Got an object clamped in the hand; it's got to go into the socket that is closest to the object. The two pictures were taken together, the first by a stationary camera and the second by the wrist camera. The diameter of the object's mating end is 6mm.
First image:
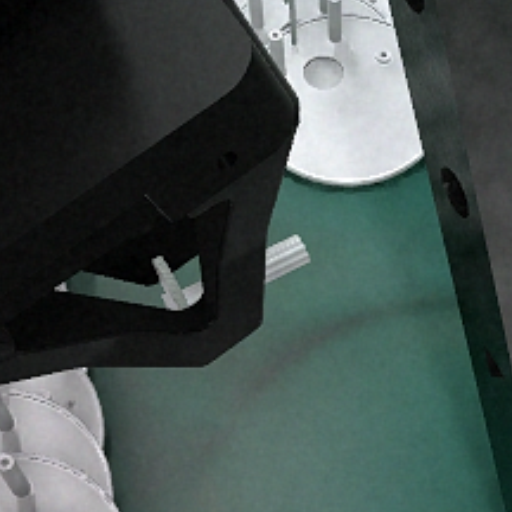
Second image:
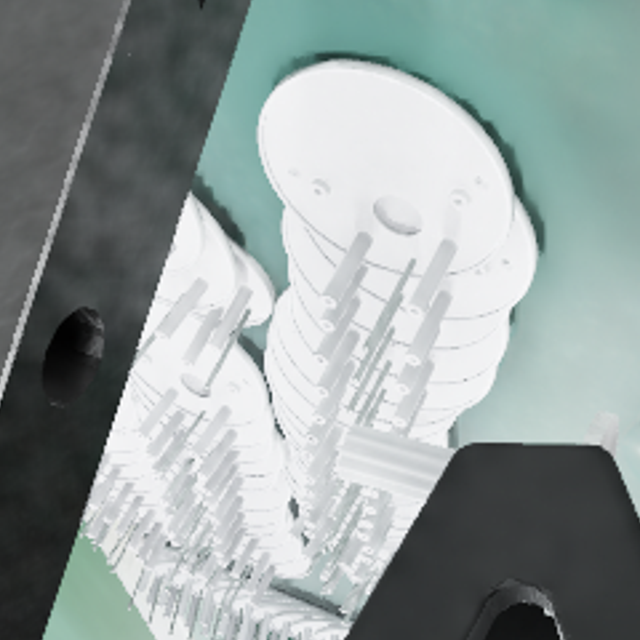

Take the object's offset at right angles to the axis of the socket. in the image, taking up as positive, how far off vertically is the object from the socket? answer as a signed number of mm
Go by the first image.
+2 mm
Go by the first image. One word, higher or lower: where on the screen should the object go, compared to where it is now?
lower
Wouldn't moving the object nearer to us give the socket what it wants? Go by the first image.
Yes
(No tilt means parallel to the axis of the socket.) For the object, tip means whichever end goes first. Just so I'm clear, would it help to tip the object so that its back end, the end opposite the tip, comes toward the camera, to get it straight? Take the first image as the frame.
Yes
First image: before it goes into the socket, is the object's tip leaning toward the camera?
yes
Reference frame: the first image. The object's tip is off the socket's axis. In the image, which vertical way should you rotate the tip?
Down
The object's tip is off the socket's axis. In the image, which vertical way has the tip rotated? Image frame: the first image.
Up
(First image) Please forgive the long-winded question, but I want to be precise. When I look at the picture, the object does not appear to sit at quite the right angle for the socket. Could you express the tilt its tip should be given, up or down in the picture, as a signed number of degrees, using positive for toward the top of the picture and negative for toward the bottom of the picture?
-3°
